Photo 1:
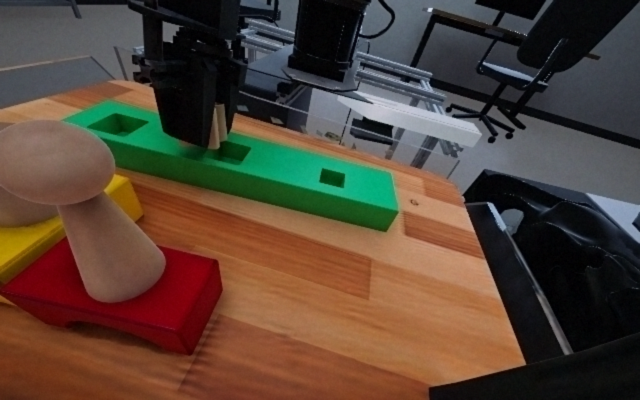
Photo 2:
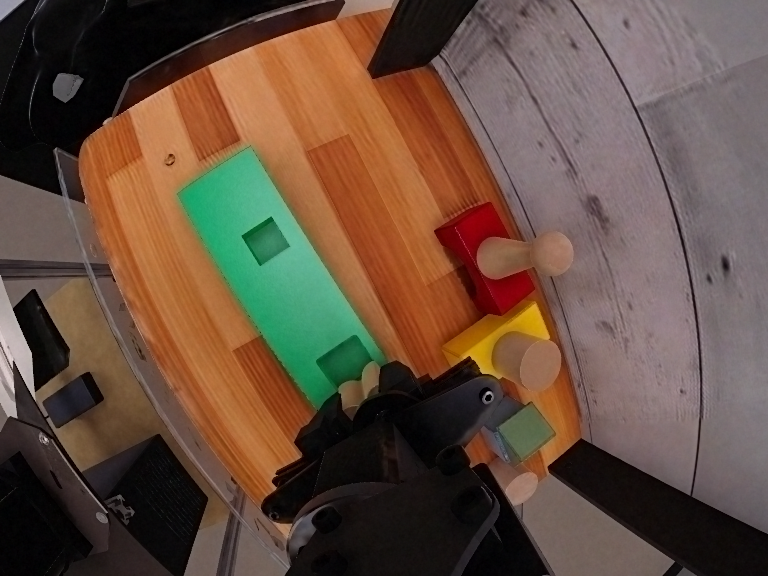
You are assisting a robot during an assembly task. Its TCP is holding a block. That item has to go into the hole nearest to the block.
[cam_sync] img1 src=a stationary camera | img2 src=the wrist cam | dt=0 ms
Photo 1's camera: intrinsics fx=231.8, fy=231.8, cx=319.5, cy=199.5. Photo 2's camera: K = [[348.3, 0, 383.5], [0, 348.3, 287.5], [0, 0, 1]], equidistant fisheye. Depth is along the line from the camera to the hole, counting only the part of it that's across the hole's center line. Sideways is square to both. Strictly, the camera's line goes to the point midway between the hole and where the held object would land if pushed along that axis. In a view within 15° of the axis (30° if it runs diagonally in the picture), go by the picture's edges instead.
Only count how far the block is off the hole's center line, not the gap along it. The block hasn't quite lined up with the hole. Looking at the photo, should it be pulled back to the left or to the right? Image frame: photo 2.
It should be pulled back to the left.
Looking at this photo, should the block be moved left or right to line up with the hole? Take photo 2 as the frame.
It should be moved left.
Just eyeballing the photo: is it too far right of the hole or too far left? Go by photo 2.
It's too far right.
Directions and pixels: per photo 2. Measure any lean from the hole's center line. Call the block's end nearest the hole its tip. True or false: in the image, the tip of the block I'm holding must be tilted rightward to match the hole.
False
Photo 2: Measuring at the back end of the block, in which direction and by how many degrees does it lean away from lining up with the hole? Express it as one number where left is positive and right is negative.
+10°
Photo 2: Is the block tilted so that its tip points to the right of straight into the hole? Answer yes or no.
yes
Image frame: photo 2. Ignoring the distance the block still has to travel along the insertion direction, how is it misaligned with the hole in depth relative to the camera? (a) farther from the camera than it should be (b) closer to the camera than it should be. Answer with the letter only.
a
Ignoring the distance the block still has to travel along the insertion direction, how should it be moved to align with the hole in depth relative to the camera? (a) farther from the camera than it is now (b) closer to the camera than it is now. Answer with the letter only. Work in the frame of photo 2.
b
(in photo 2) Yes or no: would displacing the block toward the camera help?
Yes
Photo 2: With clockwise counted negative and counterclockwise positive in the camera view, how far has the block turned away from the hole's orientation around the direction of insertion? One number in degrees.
+8°
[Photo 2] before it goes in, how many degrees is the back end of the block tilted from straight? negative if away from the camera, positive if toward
-7°
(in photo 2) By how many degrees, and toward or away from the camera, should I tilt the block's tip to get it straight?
7 degrees, away from the camera.
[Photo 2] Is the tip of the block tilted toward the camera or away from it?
toward
